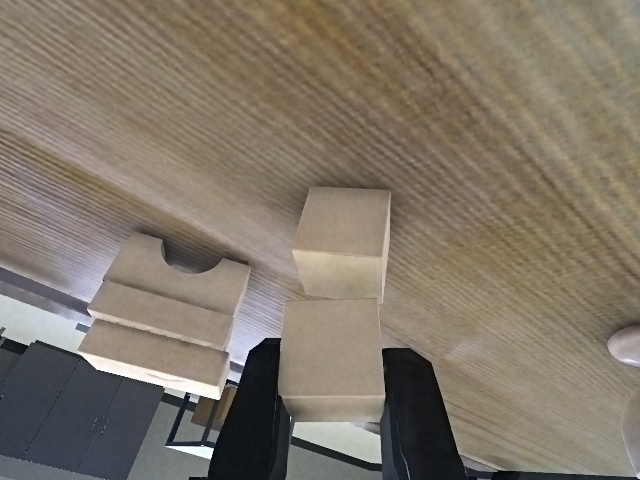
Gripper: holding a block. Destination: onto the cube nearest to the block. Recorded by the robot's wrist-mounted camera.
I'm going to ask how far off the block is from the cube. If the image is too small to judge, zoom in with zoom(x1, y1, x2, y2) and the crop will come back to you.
zoom(190, 160, 450, 420)
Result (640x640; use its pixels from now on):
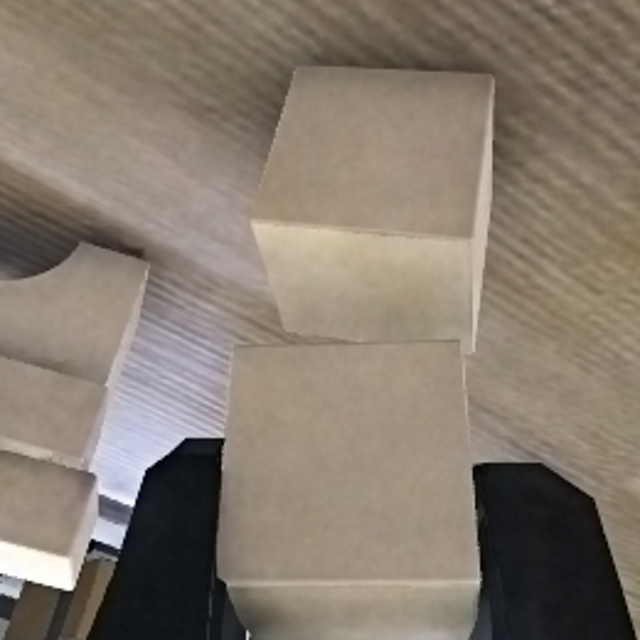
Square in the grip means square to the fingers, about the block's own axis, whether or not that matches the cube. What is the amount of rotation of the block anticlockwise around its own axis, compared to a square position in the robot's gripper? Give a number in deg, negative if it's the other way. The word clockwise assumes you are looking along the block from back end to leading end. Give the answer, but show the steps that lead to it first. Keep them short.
Across its leading end, its midline runs from (250, 391) to (460, 385)
Square in the fingers, that would run from (249, 387) to (460, 389)
So it's rolled about 5° anticlockwise
Final answer: 5
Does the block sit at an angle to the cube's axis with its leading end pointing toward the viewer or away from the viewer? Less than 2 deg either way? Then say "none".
none
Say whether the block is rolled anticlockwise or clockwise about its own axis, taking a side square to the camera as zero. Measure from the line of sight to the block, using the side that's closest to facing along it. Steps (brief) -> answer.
Across its leading end, its midline runs from (250, 391) to (460, 385)
Square to the camera, that would run from (249, 387) to (460, 389)
So it's rolled about 5° anticlockwise
Final answer: Anticlockwise
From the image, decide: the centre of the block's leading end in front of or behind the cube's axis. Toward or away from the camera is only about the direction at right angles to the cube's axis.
Behind
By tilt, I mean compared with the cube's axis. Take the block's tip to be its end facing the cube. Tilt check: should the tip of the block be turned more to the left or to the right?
right
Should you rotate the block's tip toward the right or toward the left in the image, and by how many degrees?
Toward the right, 10°
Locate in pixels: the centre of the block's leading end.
(354, 388)
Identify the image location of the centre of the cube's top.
(367, 293)
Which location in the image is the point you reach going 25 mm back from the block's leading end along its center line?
(354, 578)
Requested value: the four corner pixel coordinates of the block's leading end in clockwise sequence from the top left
(231, 341), (461, 333), (460, 428), (267, 432)
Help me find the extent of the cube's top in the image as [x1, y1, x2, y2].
[246, 222, 474, 356]
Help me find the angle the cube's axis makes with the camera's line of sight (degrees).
59 deg
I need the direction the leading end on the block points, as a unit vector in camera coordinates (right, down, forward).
[0.03, -0.80, 0.60]
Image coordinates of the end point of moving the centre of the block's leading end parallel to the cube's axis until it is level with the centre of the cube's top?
(369, 311)
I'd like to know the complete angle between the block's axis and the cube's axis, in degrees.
10 deg
